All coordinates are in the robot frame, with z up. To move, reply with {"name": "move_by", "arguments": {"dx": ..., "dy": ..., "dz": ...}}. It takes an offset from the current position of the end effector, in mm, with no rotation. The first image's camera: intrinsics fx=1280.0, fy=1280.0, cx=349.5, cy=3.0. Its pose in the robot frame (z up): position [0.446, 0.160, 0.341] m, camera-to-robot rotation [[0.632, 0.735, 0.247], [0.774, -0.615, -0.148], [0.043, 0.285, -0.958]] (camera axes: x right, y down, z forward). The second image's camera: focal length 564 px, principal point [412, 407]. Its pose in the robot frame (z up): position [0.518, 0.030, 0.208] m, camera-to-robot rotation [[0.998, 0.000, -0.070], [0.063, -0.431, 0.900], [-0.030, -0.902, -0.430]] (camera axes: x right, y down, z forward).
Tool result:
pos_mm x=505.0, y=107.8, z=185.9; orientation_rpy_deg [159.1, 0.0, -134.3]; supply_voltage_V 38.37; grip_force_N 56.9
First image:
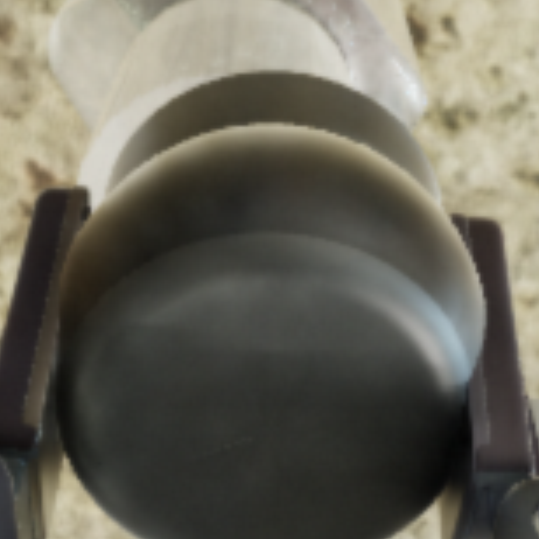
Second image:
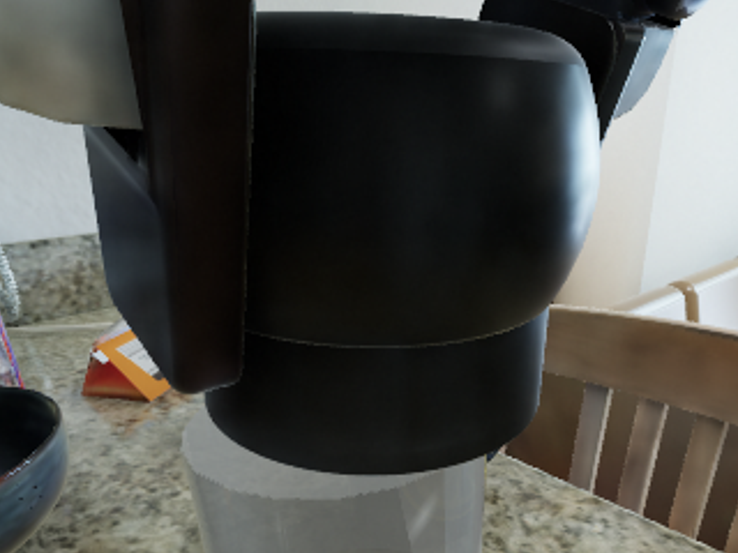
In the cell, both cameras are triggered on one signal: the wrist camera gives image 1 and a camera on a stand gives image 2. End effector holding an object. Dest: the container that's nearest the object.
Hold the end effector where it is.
{"name": "move_by", "arguments": {"dx": 0.0, "dy": 0.0, "dz": 0.0}}
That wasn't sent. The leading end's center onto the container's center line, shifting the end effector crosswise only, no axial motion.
{"name": "move_by", "arguments": {"dx": -5.0, "dy": -5.3, "dz": 0.0}}
